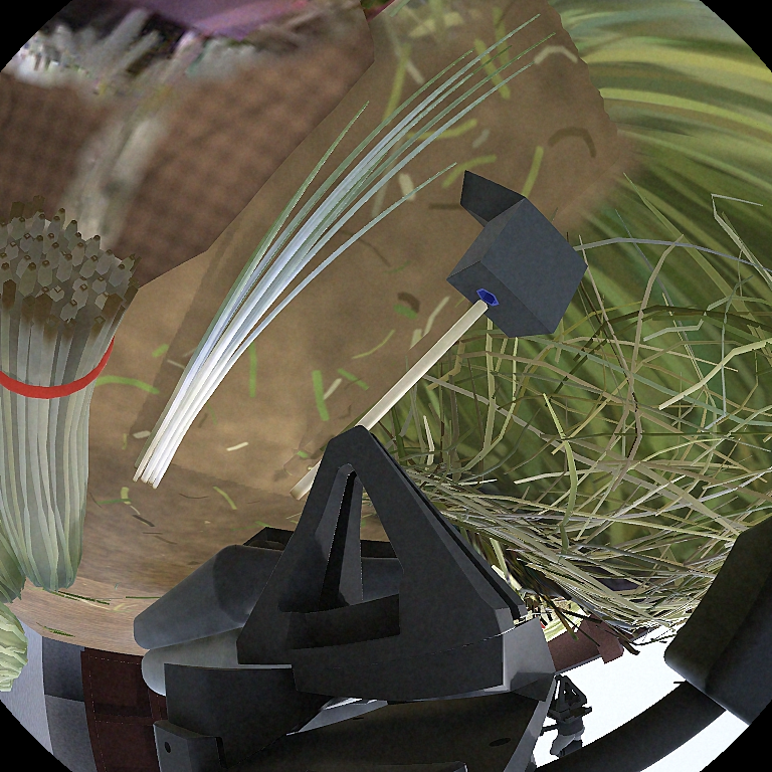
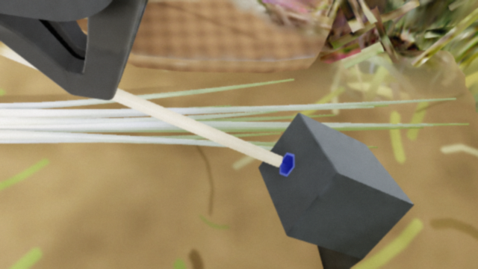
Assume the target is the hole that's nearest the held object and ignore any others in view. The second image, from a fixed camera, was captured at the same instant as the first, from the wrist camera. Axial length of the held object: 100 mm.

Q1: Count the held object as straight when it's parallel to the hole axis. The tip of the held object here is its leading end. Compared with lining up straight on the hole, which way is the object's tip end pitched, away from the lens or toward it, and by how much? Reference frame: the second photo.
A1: Toward the lens, 9°

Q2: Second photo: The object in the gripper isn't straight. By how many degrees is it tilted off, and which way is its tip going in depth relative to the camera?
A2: 9°, tip toward the camera
